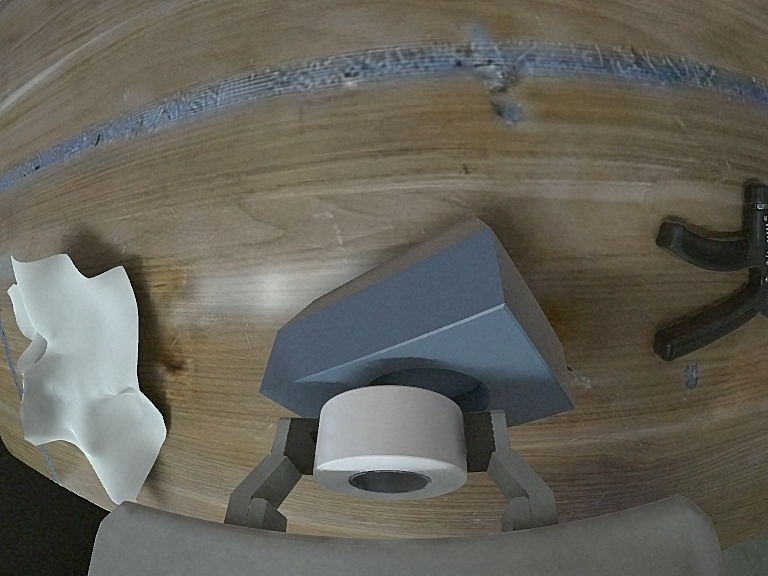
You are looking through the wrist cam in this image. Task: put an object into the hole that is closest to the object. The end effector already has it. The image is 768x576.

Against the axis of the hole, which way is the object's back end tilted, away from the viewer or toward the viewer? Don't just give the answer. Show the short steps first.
If it were straight, the object would be seen about 66° from end-on
It's seen about 64° from end-on
Its back end leans 66 - 64 = 2° toward the viewer, so its leading end points away from the viewer
Final answer: toward
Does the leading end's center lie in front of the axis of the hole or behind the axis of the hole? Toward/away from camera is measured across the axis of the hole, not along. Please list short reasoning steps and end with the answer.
Leading end at (391, 420), hole at (426, 401)
Gap along the axis ≈ 14.7 mm
Pushed straight in, it lands at (394, 387)
Its miss has a component of 13.1 px toward the viewer
Scale that way ≈ 1.14 px/mm
Offset = 13.1 / 1.14 = 11.5 mm
Final answer: in front
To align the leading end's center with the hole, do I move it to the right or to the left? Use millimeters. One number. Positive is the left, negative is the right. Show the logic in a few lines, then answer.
Leading end at (391, 420), hole at (426, 401)
Gap along the axis ≈ 14.7 mm
Pushed straight in, it lands at (394, 387)
Its miss has a component of 33.2 px to the left
Scale that way ≈ 2.46 px/mm
Offset = 33.2 / 2.46 = 13.5 mm
Final answer: -13.5
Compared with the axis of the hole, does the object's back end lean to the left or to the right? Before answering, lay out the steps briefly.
Leading end at (391, 420)
20 mm back along its center line: (390, 470)
If it were straight, that would be at (387, 470)
The difference has a component of 3.2 px to the right
At about 2.85 px/mm, that's 3.2 / 2.85 = 1.1 mm
Its back end leans asin(1.1 / 20) = 3° that way, so its leading end points to the left
Final answer: right
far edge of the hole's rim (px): (423, 426)
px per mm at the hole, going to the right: 2.4
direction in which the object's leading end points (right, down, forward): [0.03, -0.70, 0.71]
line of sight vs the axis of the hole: 63 degrees
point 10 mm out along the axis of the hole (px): (426, 423)
